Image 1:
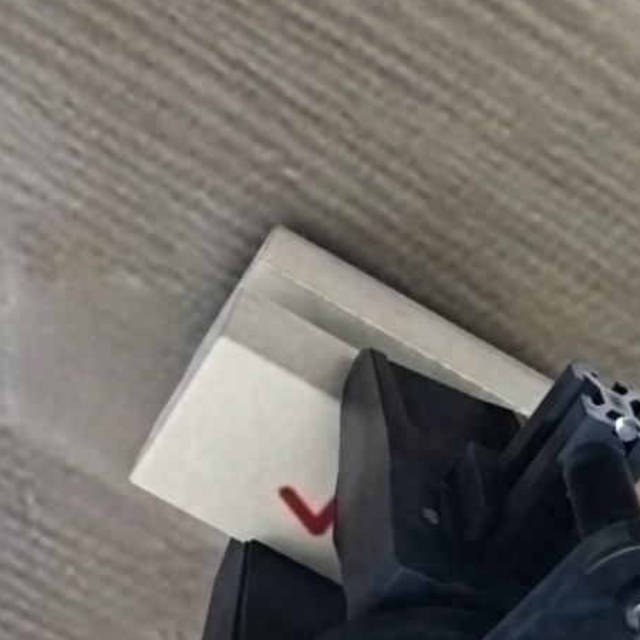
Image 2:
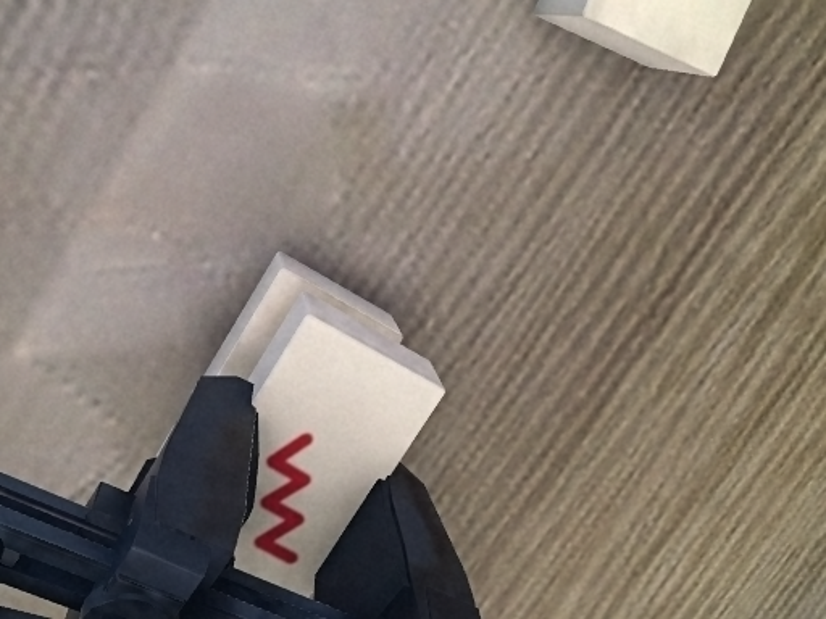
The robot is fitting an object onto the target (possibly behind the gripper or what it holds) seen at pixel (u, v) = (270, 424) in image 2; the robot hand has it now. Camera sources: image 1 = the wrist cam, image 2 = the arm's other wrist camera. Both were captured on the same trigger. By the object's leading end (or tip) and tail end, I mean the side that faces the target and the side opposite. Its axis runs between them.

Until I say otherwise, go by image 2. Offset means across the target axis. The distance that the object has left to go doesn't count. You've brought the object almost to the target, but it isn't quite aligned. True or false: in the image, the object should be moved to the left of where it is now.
True
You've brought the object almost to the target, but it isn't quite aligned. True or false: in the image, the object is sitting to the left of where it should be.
False
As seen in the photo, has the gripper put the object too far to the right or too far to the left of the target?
It has put it too far to the right.
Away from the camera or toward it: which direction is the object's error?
Away from the camera.
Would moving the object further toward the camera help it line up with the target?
Yes
